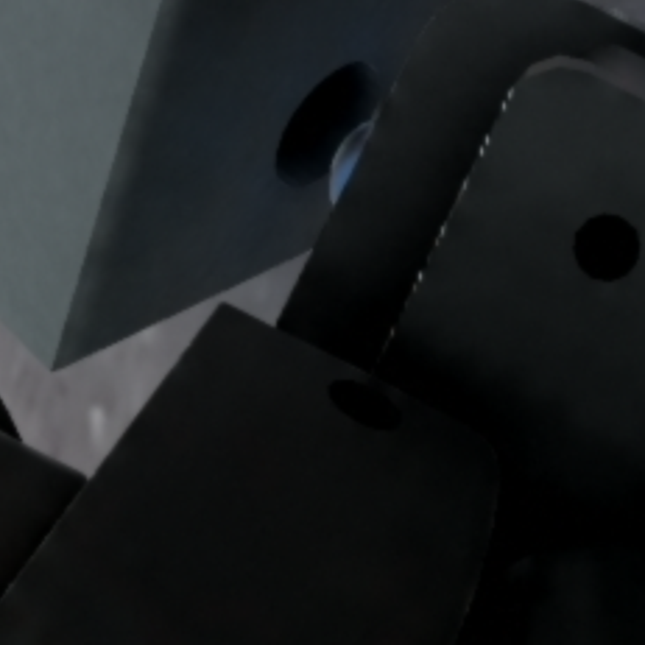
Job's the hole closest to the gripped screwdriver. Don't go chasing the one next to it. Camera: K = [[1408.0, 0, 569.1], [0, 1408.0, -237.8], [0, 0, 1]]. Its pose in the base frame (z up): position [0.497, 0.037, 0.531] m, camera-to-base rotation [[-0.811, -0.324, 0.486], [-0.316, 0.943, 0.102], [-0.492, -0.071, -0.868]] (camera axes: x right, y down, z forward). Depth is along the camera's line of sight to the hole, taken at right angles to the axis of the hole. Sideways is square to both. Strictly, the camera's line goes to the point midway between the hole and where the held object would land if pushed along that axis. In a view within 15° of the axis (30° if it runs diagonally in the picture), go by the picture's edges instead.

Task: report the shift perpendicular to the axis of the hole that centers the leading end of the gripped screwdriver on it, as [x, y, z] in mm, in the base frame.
[0.0, -0.4, -0.2]
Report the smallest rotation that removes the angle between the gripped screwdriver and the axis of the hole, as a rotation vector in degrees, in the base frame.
[0, -4, -1]
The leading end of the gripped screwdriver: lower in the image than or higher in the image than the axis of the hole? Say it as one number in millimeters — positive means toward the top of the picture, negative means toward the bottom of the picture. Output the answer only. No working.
-0.5
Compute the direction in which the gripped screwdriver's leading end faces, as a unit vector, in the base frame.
[1.00, -0.07, -0.07]
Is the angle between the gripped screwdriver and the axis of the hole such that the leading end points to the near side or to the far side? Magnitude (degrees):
4.0° to the far side
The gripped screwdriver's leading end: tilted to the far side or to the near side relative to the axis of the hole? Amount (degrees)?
4.0° to the far side
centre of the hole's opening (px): (329, 124)
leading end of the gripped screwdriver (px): (355, 149)
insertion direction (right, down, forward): [-0.78, -0.41, 0.47]
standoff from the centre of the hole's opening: 5.2 mm
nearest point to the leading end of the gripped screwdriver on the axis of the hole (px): (357, 146)
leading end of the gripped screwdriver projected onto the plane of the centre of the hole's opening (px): (327, 127)
